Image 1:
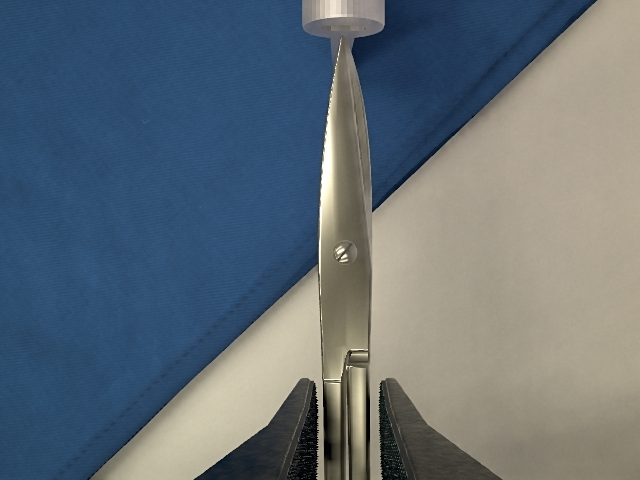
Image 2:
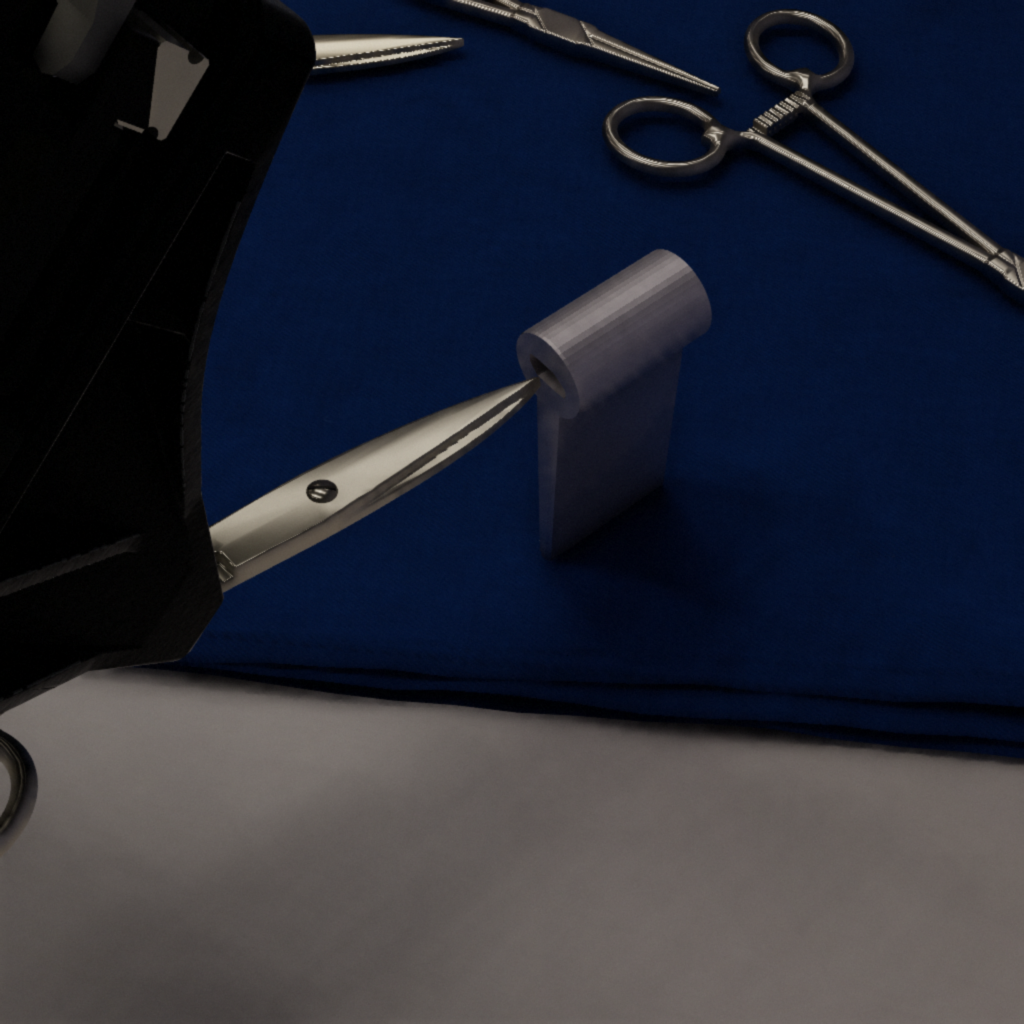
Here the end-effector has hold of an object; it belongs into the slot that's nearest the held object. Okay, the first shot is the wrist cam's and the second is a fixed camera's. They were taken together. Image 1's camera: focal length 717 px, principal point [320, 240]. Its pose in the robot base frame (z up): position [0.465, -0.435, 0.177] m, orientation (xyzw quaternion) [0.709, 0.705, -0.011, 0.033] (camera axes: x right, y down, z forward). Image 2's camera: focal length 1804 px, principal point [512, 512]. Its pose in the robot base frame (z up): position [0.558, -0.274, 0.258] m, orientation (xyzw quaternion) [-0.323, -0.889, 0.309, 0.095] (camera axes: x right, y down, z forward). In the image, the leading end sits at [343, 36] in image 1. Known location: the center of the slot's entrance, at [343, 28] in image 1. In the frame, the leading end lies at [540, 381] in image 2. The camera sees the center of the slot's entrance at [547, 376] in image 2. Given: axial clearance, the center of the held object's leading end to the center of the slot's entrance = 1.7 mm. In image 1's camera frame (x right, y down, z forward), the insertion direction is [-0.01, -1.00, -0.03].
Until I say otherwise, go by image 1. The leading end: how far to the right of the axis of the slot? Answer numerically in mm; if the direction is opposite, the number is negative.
0.0
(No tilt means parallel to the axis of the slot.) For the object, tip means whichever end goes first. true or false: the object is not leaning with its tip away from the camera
false
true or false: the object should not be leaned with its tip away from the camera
true
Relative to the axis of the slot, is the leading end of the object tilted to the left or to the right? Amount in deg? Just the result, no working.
left, 0.3°
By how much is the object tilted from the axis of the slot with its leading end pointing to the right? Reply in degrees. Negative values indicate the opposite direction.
-0.3
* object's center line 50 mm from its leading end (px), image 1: [346, 267]
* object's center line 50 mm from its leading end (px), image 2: [307, 510]
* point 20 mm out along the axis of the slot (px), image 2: [458, 433]
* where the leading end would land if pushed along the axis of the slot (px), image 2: [547, 376]
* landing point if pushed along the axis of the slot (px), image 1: [343, 28]
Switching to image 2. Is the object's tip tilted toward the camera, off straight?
No.
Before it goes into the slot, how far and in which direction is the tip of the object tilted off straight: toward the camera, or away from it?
5.3° away from the camera
